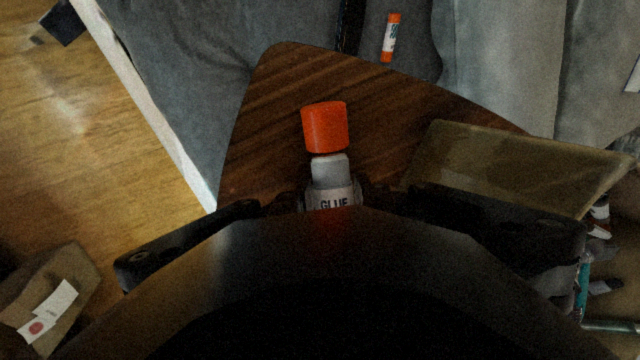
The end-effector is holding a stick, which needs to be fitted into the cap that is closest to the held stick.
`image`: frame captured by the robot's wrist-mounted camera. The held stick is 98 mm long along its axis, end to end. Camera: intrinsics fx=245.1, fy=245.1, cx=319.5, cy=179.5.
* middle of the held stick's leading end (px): [328, 155]
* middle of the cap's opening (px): [327, 145]
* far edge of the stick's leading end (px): [328, 154]
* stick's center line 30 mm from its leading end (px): [333, 200]
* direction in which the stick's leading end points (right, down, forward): [-0.12, -0.98, -0.15]
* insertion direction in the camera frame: [-0.14, -0.90, -0.41]
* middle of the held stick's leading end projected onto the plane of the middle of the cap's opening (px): [327, 145]
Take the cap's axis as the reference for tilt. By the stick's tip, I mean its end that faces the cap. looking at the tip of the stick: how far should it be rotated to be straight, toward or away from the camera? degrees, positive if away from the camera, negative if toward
-16°
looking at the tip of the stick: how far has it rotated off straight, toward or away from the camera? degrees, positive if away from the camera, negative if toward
+16°
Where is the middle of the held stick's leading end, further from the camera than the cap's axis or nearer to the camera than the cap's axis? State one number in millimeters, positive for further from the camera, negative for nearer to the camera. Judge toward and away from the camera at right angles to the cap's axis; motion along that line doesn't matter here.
0.1
